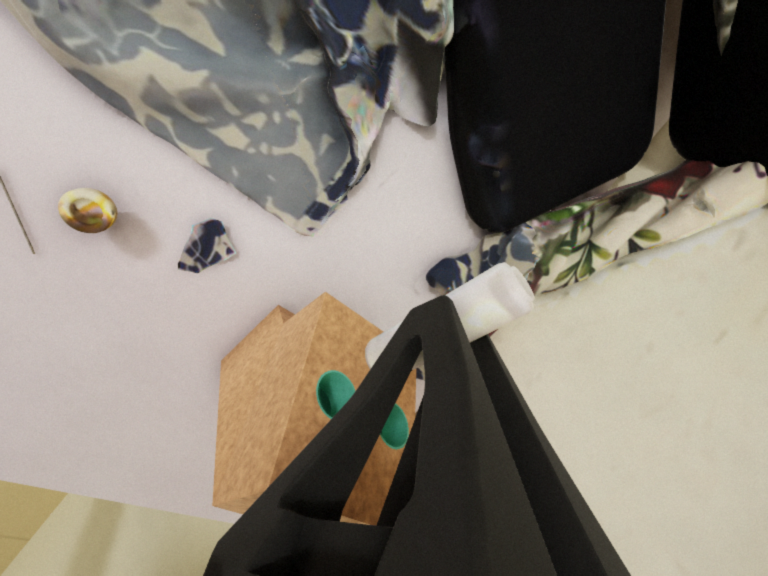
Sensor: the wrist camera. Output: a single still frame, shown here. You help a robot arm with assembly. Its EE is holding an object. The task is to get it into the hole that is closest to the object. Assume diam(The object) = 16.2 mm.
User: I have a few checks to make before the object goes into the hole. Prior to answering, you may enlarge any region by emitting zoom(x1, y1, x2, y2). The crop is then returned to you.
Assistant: zoom(310, 230, 570, 490)
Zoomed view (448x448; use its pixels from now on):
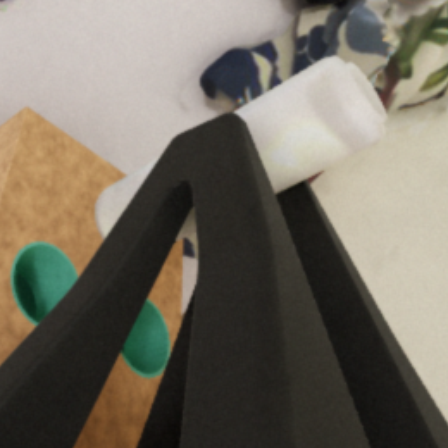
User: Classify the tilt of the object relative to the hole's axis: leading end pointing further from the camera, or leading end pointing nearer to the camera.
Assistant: nearer
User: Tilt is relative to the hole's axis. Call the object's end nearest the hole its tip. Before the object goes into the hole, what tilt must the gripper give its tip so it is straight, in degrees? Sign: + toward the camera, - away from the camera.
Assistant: -2°
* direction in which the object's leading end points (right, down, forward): [-0.71, 0.49, 0.51]
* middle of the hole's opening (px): (47, 284)
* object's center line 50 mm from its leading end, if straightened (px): (324, 121)
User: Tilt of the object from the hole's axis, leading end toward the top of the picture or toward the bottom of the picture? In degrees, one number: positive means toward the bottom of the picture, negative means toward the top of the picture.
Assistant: 1
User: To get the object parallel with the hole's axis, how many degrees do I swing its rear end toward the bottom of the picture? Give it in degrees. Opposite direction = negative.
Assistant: 1
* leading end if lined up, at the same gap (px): (126, 246)
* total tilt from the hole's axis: 2°
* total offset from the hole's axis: 4.6 mm
